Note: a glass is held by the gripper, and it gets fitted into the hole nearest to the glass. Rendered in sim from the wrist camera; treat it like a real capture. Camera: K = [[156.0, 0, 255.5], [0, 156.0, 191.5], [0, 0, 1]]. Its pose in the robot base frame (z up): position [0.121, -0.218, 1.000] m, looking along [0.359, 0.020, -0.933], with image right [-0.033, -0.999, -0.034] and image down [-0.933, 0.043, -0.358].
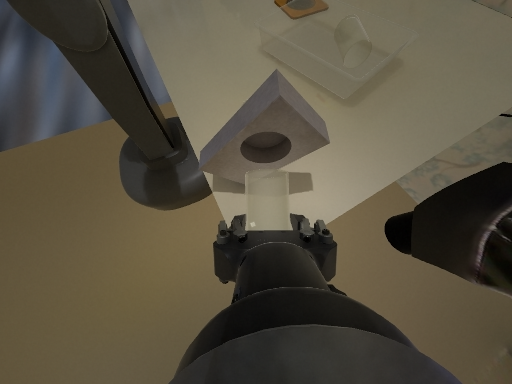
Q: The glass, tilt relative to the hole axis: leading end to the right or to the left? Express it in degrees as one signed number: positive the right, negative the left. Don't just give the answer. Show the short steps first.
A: Leading end at [266, 174]
50 mm back along its center line: [267, 208]
If it were straight, that would be at [268, 207]
The difference has a component of 1.3 px to the left
At about 0.72 px/mm, that's 1.3 / 0.72 = 1.8 mm
Its back end leans asin(1.8 / 50) = 2° that way, so its leading end points to the right
Final answer: 2
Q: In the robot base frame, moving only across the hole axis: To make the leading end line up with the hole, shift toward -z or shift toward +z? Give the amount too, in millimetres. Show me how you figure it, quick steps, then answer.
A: Move to the right ≈ 1.1 mm, along [0.00, -1.00, 0.06]
Move further from the camera ≈ -33.2 mm, along [0.00, -0.06, -1.00]
z: 1.1 × 0.06 + -33.2 × -1.0 = 33.3 mm
Final answer: +z, 33.3 mm
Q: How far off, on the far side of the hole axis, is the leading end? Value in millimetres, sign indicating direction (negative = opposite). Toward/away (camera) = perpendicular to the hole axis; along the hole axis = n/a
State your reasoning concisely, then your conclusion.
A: Leading end at [266, 174], hole at [265, 149]
Gap along the axis ≈ 18.3 mm
Pushed straight in, it lands at [265, 163]
Its miss has a component of 13.3 px further from the camera
Scale that way ≈ 0.4 px/mm
Offset = 13.3 / 0.4 = 33.2 mm
Final answer: 33.2
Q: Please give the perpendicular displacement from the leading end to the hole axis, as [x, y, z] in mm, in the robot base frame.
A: [0.0, 1.0, 33.2]
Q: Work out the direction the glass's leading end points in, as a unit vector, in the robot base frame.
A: [0.97, -0.02, 0.25]
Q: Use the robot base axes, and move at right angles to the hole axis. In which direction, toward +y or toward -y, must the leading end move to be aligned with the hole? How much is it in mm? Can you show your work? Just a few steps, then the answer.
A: Move to the right ≈ 1.1 mm, along [0.00, -1.00, 0.06]
Move further from the camera ≈ -33.2 mm, along [0.00, -0.06, -1.00]
y: 1.1 × -1.0 + -33.2 × -0.06 = 0.9 mm
Final answer: +y, 0.9 mm
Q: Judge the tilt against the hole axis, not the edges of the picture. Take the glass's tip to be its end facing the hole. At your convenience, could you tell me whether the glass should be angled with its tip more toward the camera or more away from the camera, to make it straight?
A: Away
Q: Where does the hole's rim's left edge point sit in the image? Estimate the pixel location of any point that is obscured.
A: [240, 152]
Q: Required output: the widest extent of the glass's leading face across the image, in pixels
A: 43 px
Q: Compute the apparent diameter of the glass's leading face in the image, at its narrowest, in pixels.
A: 10 px
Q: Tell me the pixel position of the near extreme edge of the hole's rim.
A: [264, 131]
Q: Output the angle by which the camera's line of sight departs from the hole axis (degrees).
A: 54°
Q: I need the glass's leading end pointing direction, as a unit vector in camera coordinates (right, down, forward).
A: [-0.02, -0.99, 0.11]
